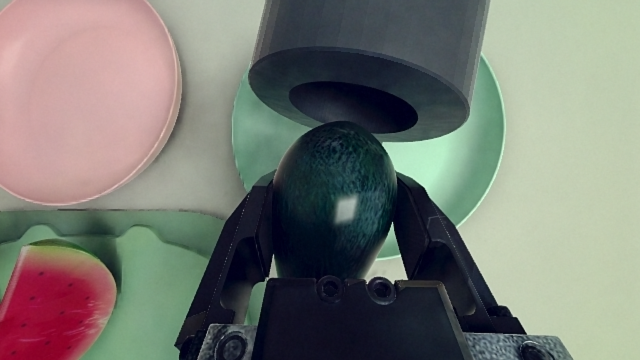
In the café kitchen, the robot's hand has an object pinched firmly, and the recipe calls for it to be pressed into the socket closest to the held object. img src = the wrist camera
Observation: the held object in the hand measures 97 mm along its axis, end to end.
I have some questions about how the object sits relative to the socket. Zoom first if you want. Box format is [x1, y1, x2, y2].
[190, 30, 470, 310]
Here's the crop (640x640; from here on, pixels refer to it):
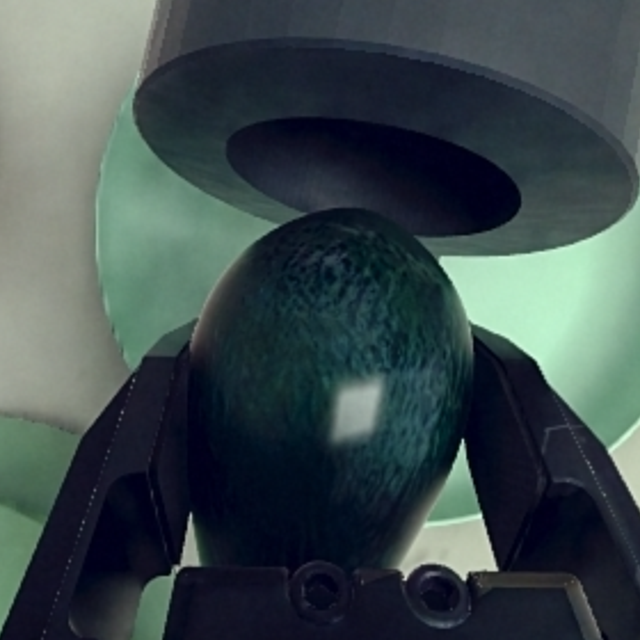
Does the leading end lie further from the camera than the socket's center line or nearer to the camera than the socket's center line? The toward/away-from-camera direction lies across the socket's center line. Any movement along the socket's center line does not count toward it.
further
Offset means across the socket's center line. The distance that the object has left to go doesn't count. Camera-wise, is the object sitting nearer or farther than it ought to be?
farther
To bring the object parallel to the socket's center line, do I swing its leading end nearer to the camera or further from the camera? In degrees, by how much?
0°
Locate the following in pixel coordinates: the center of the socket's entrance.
[368, 190]
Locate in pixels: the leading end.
[361, 211]
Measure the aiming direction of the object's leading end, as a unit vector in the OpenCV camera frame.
[0.21, -0.98, 0.05]
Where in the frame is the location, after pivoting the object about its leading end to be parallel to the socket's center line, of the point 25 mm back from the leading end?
[337, 327]
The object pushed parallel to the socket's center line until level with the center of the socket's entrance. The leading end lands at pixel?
[364, 198]
